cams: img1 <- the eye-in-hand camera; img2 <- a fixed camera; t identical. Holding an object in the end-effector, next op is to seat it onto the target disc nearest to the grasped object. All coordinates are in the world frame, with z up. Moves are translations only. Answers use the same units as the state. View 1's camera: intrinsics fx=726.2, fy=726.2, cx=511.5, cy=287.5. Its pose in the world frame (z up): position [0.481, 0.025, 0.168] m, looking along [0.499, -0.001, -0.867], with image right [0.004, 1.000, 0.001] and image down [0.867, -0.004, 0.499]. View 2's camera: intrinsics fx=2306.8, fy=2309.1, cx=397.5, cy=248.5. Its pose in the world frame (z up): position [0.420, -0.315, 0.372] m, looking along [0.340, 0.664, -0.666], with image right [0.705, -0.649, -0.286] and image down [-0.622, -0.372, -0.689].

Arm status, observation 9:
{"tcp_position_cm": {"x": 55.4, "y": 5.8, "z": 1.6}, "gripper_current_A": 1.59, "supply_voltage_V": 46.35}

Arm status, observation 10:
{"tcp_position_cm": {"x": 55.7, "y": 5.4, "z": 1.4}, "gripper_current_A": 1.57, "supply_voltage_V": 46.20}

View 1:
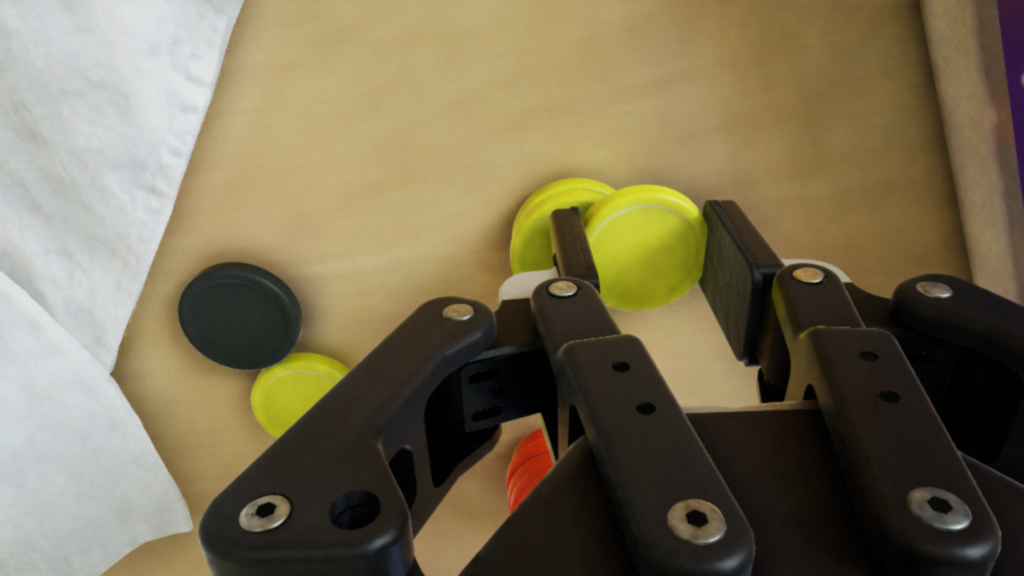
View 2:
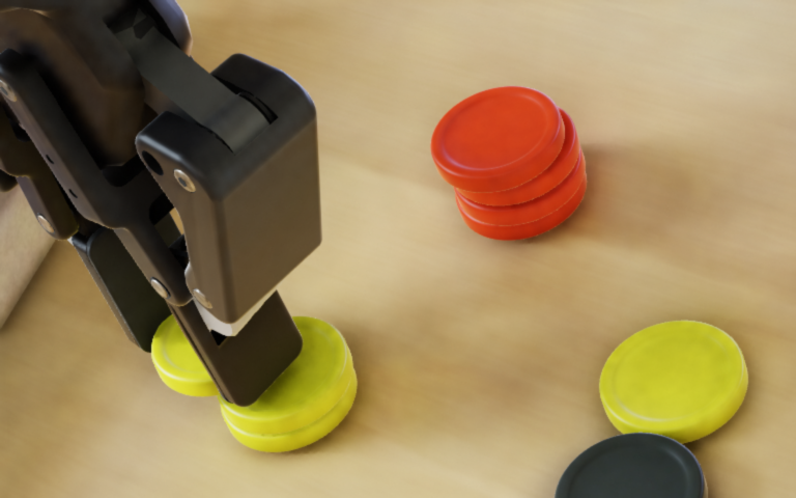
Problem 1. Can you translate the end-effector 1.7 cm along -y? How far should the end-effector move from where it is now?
{"x": 0.0, "y": -1.7, "z": 0.0}
